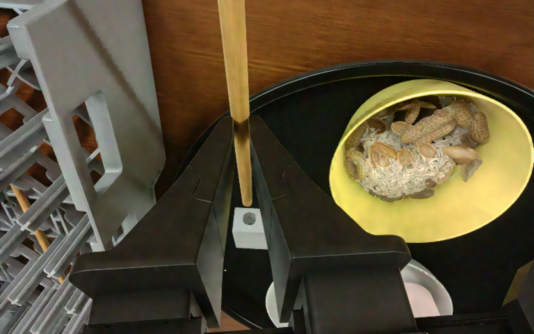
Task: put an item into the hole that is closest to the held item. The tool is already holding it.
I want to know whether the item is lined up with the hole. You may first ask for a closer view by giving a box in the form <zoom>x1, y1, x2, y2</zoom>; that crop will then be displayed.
<zoom>220, 160, 320, 260</zoom>
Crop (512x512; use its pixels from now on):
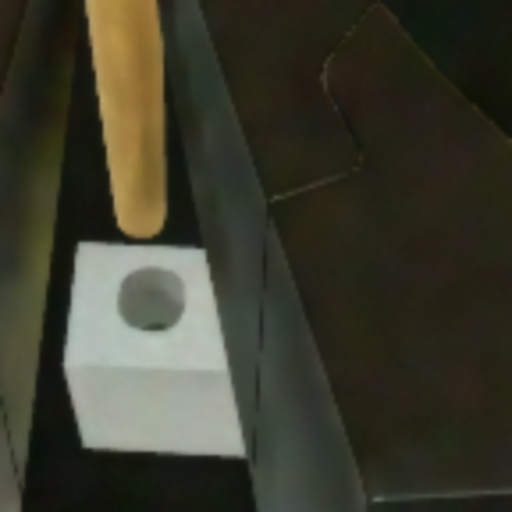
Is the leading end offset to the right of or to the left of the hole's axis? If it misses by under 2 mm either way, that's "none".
none
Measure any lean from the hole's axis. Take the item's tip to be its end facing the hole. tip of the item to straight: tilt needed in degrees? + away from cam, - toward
-11.0°
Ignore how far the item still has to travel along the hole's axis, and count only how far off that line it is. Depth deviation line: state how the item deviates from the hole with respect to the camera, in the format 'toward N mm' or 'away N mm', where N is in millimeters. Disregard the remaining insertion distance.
away 3 mm
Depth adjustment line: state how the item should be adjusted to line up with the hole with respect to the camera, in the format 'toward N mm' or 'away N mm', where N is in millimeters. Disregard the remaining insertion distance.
toward 3 mm
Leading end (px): (141, 216)
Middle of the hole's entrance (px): (152, 298)
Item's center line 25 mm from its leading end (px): (137, 165)
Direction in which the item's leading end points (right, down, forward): [-0.03, 0.36, 0.93]
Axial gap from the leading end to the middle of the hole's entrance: 23 mm
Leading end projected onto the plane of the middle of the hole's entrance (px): (149, 283)
